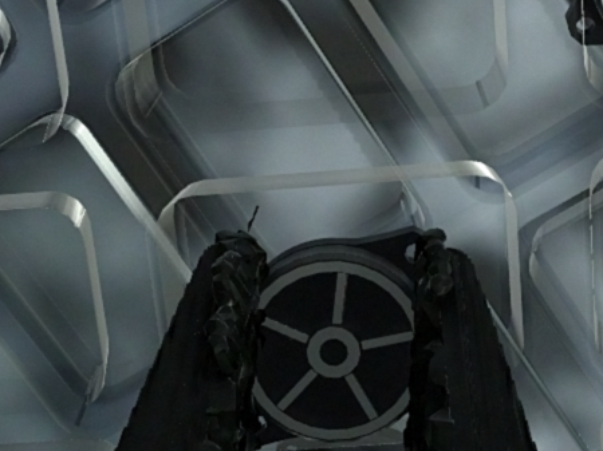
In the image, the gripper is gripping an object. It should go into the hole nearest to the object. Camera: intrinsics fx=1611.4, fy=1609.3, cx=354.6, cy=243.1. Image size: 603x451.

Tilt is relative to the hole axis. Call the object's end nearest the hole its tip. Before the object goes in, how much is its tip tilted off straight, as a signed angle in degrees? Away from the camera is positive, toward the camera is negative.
+8°

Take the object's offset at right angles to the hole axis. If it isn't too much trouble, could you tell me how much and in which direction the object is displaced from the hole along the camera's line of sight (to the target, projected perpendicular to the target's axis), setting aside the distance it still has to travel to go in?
8 mm toward the camera
